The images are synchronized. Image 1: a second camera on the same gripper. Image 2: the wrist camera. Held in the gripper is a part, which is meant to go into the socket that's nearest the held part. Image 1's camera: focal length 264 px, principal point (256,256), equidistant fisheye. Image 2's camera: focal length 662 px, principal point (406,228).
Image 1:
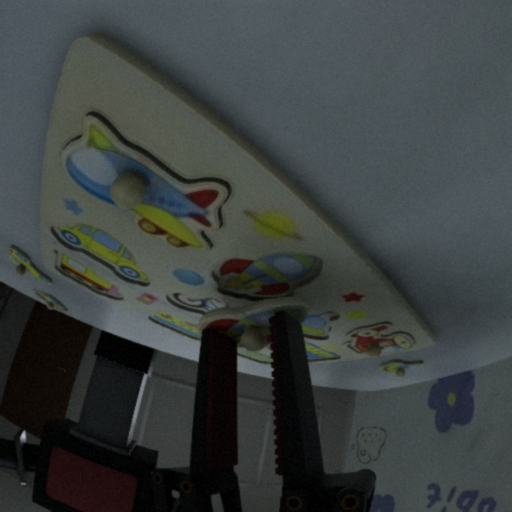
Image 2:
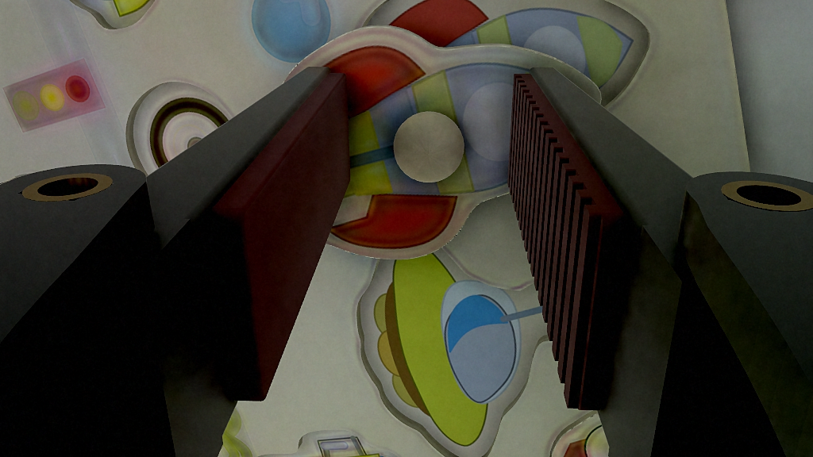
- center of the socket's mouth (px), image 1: (262,280)
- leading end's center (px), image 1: (250,322)
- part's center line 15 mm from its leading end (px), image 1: (249,349)
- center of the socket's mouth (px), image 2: (474,83)
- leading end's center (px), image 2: (414,140)
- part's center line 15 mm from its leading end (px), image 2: (411,158)
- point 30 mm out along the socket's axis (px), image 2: (451,107)
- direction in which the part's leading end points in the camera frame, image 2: [0.05, -0.35, 0.94]
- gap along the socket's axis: 20.0 mm
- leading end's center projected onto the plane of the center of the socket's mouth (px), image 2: (434,120)
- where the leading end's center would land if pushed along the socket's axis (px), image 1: (256,289)

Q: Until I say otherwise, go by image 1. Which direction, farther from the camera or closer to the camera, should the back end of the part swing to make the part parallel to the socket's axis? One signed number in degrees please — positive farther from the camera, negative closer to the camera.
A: +6.1

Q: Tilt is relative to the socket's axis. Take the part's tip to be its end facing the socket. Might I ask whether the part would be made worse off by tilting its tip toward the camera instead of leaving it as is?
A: No

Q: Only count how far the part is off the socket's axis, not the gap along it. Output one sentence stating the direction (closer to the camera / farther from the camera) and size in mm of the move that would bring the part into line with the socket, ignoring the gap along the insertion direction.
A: Move it 12.2 mm closer to the camera.

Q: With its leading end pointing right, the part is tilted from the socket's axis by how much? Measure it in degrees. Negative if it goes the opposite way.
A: -9.1

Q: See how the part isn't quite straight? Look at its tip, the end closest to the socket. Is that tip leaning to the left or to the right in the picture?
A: Left
